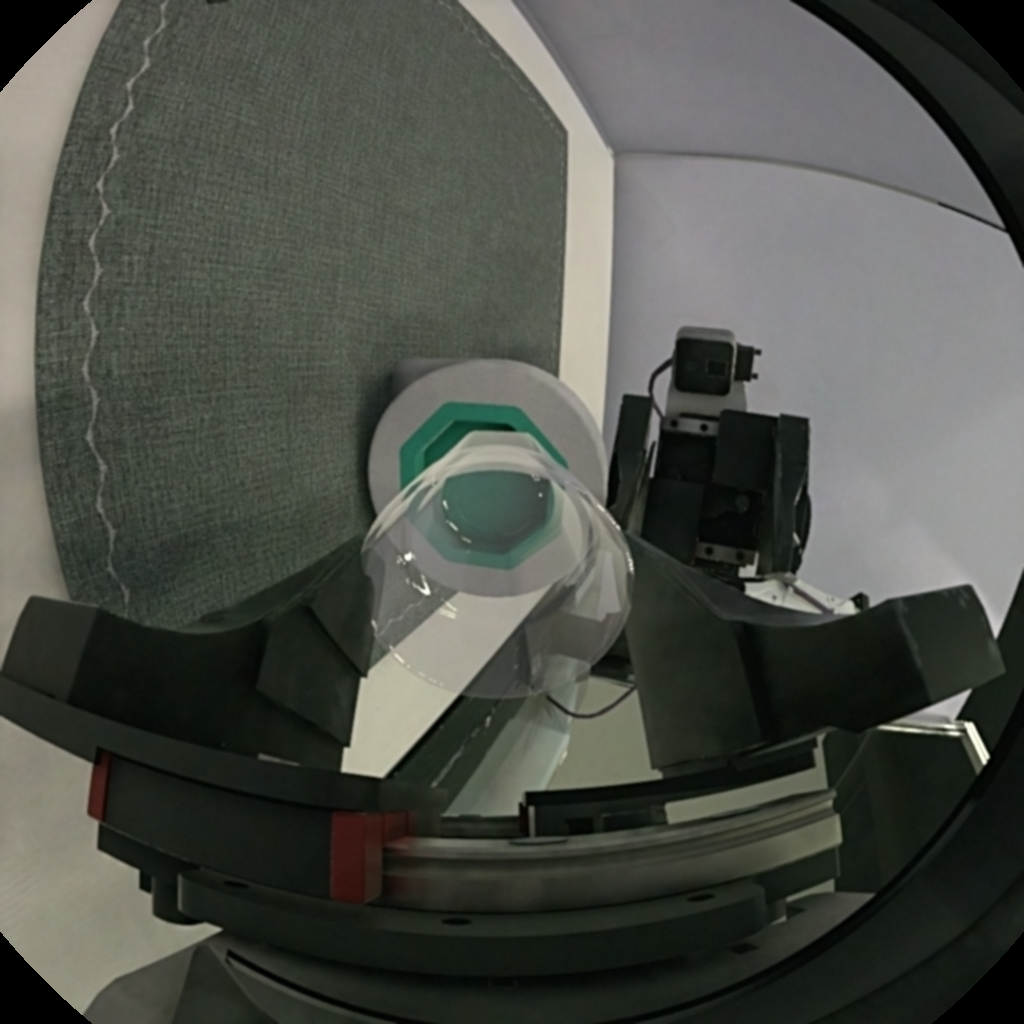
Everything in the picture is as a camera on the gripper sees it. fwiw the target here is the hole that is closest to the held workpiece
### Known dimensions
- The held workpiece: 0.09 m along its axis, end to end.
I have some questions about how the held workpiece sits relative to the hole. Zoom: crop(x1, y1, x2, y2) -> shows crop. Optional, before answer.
crop(290, 320, 670, 700)
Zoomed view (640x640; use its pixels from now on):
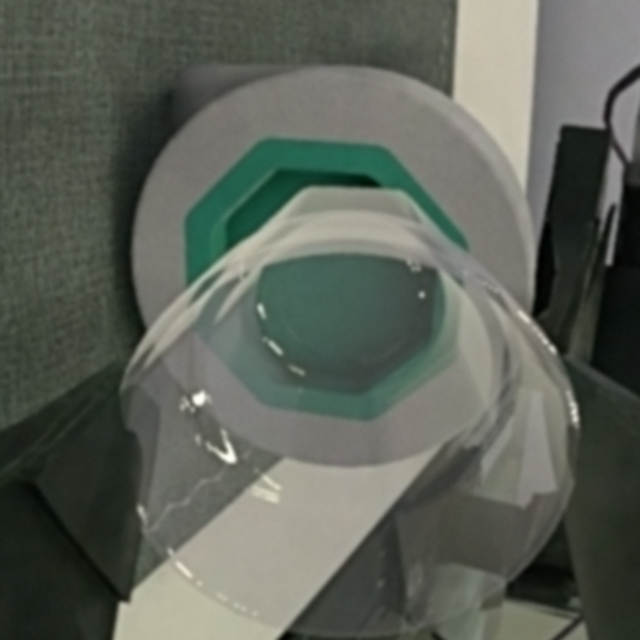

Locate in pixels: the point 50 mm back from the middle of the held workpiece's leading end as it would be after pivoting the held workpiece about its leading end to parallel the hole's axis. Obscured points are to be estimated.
[298, 370]

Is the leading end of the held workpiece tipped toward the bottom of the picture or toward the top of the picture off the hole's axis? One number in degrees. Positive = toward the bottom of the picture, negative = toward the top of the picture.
0

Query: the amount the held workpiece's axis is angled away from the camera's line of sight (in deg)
20°

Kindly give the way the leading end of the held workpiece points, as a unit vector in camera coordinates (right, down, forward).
[-0.02, -0.37, 0.93]

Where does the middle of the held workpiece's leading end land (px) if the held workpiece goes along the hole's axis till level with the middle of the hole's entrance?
[356, 288]

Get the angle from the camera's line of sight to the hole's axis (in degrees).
25°

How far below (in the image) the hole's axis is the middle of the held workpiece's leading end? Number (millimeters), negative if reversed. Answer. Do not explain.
0.1

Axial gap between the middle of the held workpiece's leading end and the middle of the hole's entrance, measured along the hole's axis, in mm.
6.8 mm

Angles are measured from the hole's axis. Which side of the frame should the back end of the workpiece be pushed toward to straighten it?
Left

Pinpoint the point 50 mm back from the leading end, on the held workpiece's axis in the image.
[348, 373]
